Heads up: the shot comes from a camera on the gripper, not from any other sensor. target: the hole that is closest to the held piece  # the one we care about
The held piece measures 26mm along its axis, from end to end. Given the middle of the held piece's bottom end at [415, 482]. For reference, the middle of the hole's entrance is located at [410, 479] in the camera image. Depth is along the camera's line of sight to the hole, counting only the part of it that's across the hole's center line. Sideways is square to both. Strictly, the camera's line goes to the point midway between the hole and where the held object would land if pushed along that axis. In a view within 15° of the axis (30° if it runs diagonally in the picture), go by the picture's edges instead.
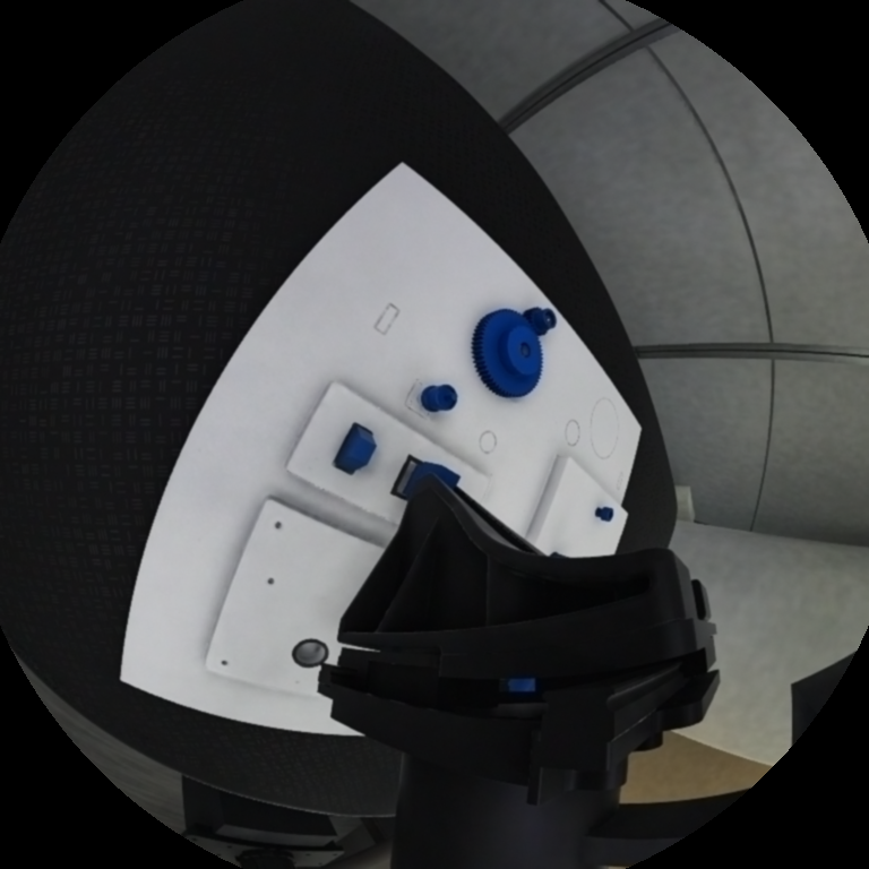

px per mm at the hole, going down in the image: 1.8
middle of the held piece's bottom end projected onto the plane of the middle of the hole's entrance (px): [406, 479]

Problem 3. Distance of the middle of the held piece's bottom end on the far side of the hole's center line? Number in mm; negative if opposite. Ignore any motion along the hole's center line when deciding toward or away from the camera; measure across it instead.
-2.2

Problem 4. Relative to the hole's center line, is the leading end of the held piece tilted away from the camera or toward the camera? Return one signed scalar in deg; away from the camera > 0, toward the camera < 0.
2

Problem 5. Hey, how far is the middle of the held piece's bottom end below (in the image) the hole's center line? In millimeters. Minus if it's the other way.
0.8
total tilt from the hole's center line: 2°
